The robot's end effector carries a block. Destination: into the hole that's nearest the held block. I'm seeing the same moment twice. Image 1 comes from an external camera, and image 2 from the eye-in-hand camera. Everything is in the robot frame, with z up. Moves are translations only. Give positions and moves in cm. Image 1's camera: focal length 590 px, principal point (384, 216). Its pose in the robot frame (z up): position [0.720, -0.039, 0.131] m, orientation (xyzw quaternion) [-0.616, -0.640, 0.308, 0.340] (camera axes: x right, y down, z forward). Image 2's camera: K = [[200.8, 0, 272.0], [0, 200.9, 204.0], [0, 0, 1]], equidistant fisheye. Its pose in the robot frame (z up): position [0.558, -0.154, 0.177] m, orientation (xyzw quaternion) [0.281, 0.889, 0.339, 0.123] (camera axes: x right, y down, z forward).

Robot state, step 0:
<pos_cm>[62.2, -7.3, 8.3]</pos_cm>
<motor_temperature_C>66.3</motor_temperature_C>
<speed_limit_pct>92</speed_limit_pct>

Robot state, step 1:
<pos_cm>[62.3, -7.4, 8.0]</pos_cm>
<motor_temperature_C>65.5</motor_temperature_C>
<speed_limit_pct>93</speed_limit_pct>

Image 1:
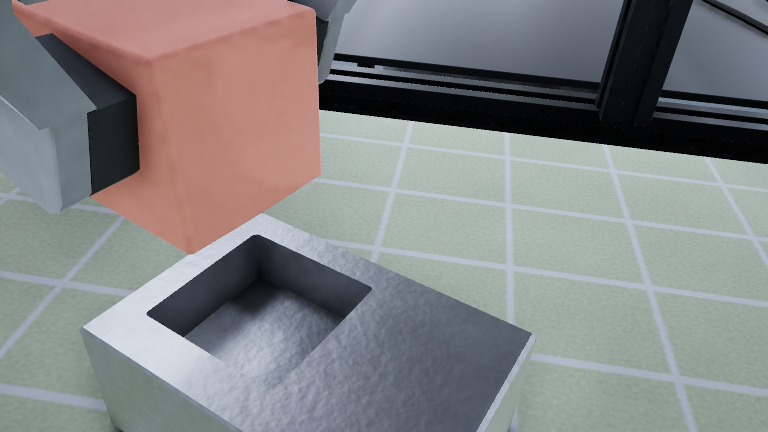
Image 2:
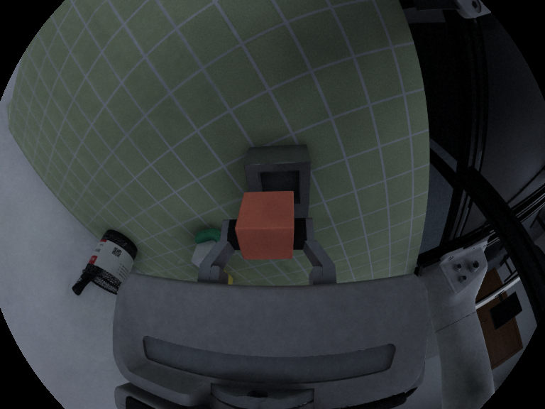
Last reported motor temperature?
65.5 C
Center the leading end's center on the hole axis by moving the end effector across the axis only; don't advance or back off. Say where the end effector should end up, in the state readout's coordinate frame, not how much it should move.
[62.1, -6.4, 8.0]
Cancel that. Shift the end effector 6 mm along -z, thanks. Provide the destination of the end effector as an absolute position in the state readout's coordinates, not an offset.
[62.3, -7.4, 7.4]
